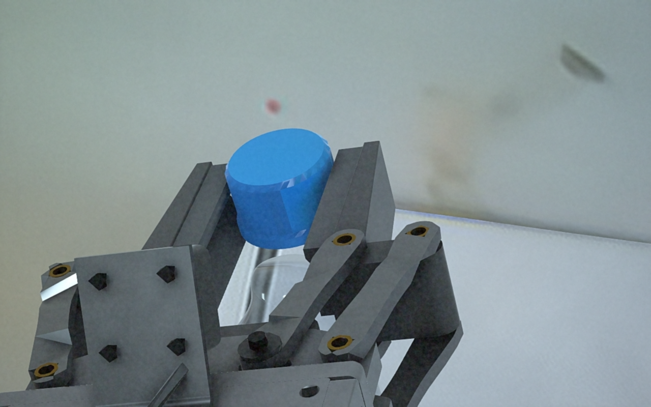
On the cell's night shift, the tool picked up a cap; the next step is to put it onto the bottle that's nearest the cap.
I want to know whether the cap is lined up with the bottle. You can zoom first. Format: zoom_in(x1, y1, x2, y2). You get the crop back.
zoom_in(160, 127, 440, 407)
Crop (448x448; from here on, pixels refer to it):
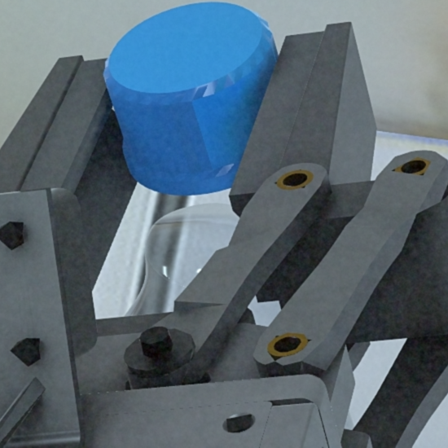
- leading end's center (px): [213, 140]
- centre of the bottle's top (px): [214, 245]
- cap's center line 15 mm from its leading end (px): [193, 73]
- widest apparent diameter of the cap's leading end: 180 px
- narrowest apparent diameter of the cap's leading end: 99 px
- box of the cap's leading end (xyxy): [127, 87, 301, 196]
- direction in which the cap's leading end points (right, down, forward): [0.24, 0.80, 0.55]
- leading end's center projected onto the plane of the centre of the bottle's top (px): [212, 247]
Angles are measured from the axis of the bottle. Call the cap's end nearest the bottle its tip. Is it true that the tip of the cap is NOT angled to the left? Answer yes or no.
yes
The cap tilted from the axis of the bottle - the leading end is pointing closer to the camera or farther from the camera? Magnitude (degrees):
1.5° closer
